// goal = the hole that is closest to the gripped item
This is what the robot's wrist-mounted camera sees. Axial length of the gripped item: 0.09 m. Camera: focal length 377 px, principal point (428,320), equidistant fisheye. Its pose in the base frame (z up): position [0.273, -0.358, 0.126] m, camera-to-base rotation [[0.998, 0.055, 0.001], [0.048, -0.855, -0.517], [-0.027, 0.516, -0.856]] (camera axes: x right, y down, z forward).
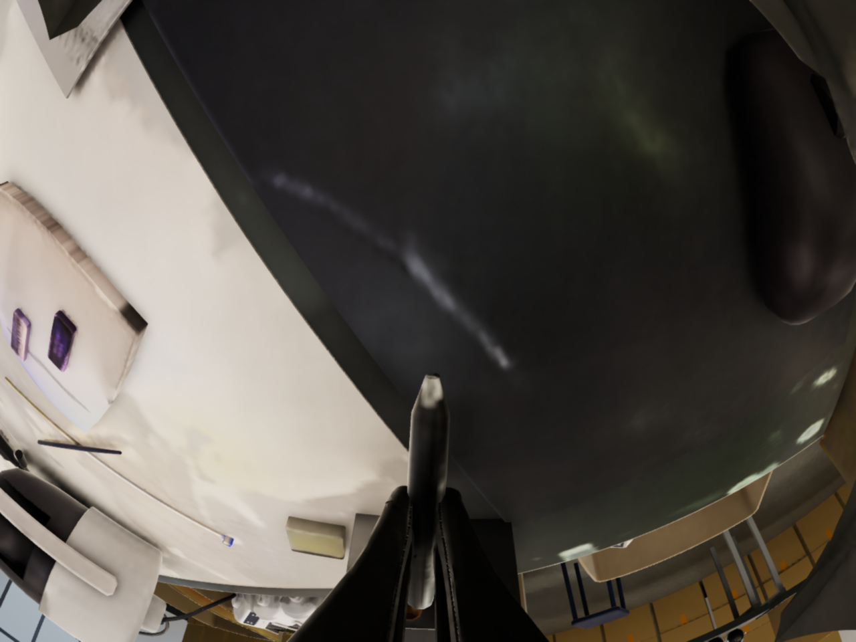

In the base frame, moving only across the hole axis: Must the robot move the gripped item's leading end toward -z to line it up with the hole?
Yes
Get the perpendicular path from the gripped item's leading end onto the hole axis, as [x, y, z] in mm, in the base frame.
[-3.9, 0.0, -5.2]
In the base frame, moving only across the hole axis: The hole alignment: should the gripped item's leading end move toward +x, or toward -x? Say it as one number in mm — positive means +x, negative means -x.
-4
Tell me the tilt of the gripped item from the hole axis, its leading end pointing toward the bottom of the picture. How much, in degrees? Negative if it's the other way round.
11
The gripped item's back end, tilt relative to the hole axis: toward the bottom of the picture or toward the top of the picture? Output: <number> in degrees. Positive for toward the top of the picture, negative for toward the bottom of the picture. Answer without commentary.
11
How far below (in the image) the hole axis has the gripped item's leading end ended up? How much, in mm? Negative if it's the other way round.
5
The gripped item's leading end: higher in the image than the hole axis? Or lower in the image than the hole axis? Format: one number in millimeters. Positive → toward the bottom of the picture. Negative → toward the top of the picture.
5
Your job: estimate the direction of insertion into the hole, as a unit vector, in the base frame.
[0.00, -1.00, 0.00]
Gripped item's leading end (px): (419,598)
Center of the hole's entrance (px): (408,608)
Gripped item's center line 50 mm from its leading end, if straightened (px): (426,541)
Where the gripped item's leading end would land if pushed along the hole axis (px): (417,619)
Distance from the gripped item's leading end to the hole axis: 7 mm
